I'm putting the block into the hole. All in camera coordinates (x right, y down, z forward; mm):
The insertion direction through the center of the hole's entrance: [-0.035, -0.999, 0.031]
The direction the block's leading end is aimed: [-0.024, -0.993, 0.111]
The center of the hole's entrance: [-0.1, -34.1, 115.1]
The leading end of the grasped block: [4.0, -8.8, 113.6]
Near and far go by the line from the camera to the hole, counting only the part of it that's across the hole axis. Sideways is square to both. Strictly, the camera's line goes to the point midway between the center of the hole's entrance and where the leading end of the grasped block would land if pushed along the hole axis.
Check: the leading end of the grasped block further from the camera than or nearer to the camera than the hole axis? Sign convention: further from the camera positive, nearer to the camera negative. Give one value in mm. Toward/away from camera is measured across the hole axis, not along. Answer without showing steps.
-0.7

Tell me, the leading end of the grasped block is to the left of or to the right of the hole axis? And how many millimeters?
right, 3.1 mm

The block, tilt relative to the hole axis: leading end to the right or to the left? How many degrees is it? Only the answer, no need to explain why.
right, 1°

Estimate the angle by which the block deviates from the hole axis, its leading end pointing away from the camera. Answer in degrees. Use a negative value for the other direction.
5
